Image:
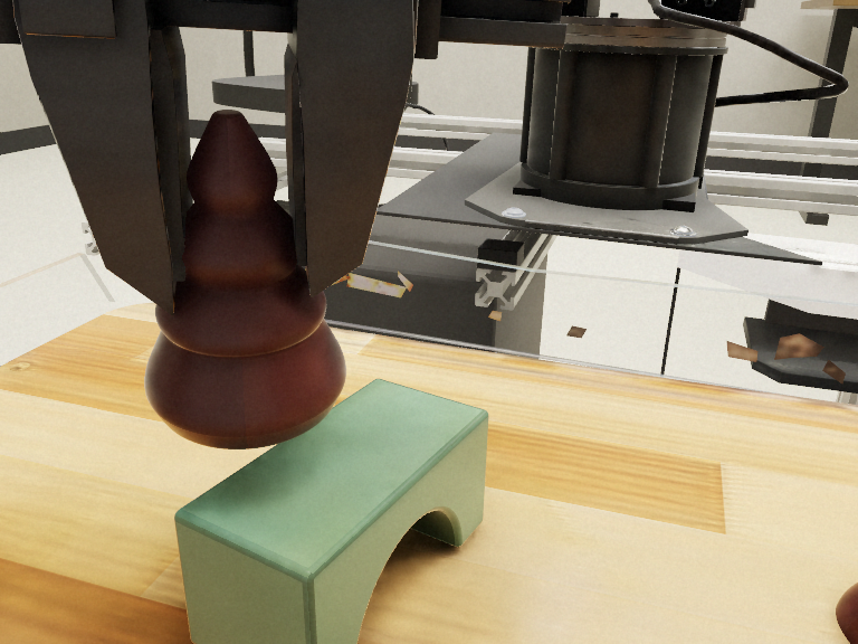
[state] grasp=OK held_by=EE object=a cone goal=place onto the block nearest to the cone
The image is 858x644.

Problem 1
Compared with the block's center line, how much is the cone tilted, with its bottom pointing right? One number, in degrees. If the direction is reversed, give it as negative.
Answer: -0.6

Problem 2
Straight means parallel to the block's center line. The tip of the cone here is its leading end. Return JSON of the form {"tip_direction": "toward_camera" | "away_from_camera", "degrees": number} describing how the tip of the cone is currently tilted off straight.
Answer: {"tip_direction": "away_from_camera", "degrees": 7.1}

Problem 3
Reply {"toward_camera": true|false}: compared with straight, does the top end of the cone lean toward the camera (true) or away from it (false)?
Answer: {"toward_camera": true}

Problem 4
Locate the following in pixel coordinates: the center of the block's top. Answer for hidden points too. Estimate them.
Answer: (350, 453)

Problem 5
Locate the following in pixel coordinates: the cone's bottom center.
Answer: (250, 401)

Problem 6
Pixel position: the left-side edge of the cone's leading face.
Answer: (161, 406)

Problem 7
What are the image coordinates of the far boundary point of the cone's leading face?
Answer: (252, 356)

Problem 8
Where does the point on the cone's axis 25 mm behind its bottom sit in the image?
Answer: (240, 276)

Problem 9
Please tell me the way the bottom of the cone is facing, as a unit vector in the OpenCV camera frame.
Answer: [-0.05, 0.87, 0.49]

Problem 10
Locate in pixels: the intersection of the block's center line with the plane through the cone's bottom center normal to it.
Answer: (348, 395)

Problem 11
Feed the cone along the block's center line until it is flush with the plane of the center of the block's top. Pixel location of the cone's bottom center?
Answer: (255, 460)
